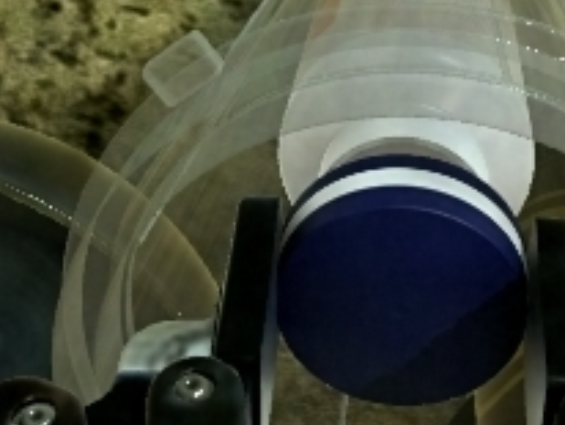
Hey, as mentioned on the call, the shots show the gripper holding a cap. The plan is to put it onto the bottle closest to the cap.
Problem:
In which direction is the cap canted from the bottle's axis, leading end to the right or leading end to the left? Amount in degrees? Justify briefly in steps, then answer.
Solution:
Leading end at [401, 256]
10 mm back along its center line: [400, 297]
If it were straight, that would be at [399, 292]
The difference has a component of 0.6 px to the right
At about 6.47 px/mm, that's 0.6 / 6.47 = 0.1 mm
Its back end leans asin(0.1 / 10) = 1° that way, so its leading end points to the left
Final answer: Left, 1°
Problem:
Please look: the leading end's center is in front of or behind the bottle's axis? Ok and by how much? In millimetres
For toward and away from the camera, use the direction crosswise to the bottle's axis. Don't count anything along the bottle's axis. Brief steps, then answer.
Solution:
Leading end at [401, 256], bottle at [401, 216]
Gap along the axis ≈ 16.1 mm
Pushed straight on, it lands at [404, 205]
Its miss has a component of 10.9 px toward the viewer
Scale that way ≈ 4.92 px/mm
Offset = 10.9 / 4.92 = 2.2 mm
Final answer: In front, 2.2 mm
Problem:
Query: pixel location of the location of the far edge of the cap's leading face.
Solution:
[396, 351]
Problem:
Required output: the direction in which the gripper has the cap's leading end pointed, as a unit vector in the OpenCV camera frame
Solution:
[0.09, -0.42, 0.90]
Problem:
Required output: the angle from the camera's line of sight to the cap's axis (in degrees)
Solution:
38°
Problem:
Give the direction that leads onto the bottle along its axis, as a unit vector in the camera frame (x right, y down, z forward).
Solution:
[0.09, -0.34, 0.93]
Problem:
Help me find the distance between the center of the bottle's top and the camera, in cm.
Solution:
20.2 cm
